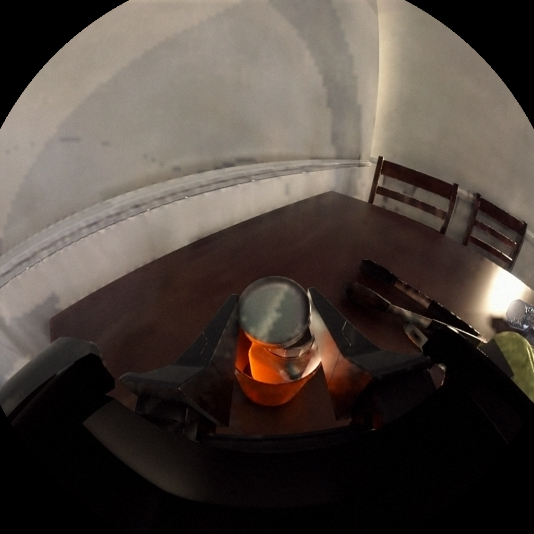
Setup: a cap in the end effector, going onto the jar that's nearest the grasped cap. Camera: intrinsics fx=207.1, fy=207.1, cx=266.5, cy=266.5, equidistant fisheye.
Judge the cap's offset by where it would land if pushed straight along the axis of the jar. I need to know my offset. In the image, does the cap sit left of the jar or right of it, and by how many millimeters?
Left of it, 9.6 mm
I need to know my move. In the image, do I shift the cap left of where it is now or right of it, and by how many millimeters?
Right of it, 9.6 mm
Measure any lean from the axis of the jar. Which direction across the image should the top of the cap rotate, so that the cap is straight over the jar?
Right
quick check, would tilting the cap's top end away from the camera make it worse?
no
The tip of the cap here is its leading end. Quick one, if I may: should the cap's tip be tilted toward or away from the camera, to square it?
Toward
